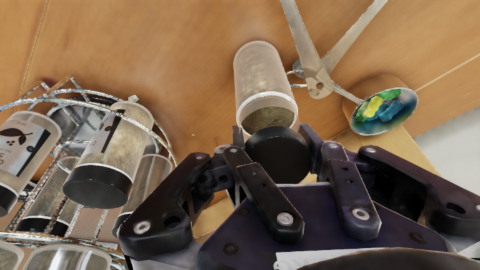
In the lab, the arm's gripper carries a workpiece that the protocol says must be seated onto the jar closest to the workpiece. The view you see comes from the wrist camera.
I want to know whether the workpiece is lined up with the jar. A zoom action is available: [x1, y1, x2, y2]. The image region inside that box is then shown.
[190, 60, 310, 180]
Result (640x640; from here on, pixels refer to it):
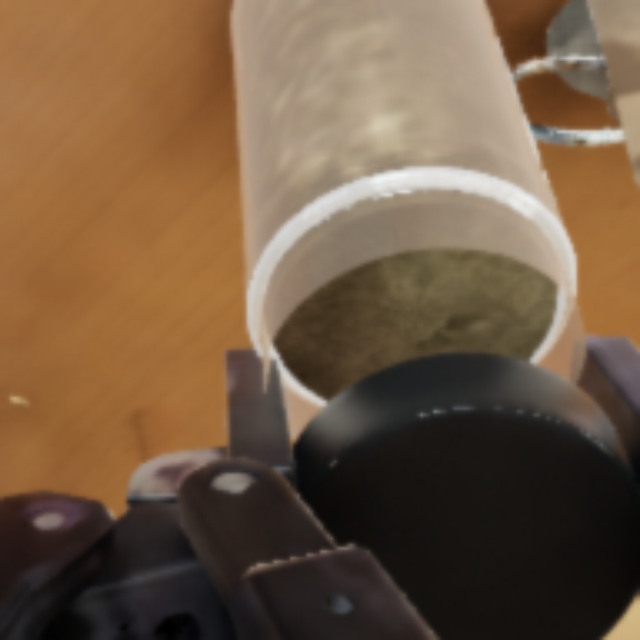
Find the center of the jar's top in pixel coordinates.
[413, 318]
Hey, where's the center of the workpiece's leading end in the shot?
[451, 502]
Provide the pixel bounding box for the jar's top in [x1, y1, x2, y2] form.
[270, 202, 557, 415]
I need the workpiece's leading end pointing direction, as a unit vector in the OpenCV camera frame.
[0.00, -0.52, 0.85]
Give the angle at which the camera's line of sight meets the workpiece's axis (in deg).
37
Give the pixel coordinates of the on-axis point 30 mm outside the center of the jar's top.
[449, 500]
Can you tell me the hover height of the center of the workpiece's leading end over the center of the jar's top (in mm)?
18.4
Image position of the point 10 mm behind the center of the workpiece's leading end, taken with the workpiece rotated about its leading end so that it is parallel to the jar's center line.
[463, 566]
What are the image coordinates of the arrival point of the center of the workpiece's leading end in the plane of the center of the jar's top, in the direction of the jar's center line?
[430, 398]
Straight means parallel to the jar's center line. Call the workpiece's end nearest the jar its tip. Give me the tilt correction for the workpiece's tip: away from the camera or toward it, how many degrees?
Toward the camera, 15°
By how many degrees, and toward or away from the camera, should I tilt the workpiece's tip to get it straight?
15 degrees, toward the camera.
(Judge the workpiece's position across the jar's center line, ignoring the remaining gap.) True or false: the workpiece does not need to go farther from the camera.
True
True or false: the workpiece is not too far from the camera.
False
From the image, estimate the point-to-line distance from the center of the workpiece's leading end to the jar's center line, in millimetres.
15.7
